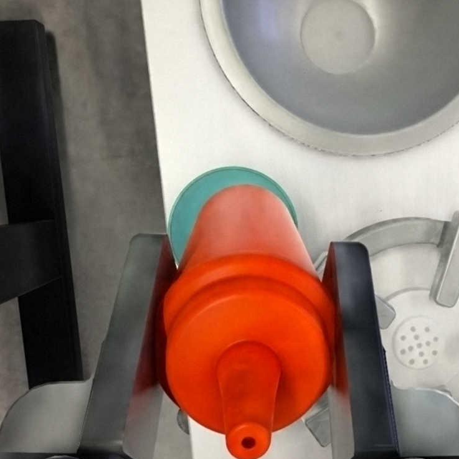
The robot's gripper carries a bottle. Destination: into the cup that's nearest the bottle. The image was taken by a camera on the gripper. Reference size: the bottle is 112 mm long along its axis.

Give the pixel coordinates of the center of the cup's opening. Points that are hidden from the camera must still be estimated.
(233, 231)
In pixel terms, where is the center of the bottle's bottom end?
(244, 232)
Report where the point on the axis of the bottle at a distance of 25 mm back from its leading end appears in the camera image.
(245, 251)
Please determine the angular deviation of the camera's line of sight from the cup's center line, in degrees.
5
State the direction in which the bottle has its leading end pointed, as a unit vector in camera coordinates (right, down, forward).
[-0.10, -0.24, 0.97]
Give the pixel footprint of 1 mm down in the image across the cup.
2.7
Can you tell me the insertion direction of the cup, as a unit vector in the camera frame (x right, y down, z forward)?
[-0.10, -0.07, 0.99]
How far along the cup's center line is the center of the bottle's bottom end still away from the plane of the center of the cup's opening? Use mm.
Hard to tell from nearly end-on: roughly 0 to 18 mm. A look from the side would settle it.
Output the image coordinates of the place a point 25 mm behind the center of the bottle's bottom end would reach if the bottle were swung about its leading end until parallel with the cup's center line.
(245, 238)
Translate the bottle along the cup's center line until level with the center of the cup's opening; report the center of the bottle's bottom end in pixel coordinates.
(244, 230)
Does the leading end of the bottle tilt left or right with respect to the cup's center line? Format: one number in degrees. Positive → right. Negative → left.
0
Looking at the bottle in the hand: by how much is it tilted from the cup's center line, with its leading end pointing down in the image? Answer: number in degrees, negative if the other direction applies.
-10
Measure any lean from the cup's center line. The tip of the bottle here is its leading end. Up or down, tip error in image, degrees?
Up 10°
